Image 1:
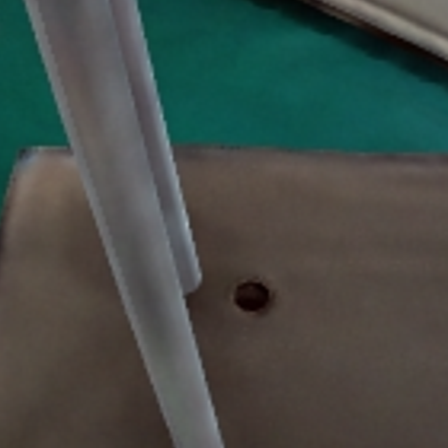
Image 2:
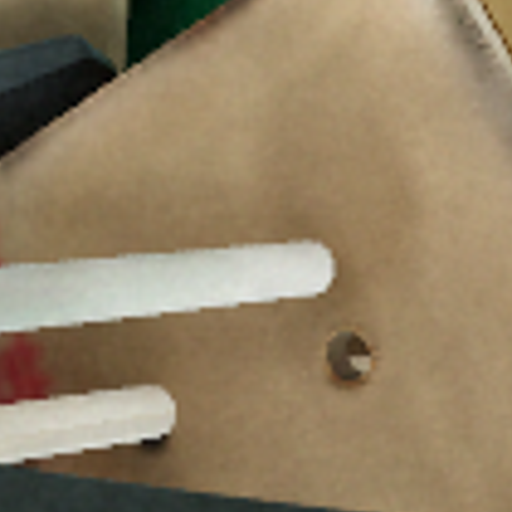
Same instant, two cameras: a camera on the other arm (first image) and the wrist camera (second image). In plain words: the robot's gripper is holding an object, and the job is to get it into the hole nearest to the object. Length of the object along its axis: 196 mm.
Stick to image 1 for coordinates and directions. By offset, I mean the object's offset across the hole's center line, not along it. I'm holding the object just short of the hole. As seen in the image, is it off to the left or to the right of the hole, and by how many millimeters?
To the left, 8.2 mm
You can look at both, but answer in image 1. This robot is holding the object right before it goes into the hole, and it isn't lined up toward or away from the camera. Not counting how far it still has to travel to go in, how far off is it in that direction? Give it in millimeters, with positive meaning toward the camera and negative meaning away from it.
-2.5 mm
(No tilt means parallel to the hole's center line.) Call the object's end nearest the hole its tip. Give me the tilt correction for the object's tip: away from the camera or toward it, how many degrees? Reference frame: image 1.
Toward the camera, 2°
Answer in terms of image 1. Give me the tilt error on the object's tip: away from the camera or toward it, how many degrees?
Away from the camera, 2°
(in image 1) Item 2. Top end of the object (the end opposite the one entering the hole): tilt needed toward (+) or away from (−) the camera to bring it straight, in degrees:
-2°
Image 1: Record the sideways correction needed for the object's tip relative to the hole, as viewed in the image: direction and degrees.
Left, 4°
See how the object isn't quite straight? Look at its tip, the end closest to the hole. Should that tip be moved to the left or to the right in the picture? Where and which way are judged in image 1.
Left
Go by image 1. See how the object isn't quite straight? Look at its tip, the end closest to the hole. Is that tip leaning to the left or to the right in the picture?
Right
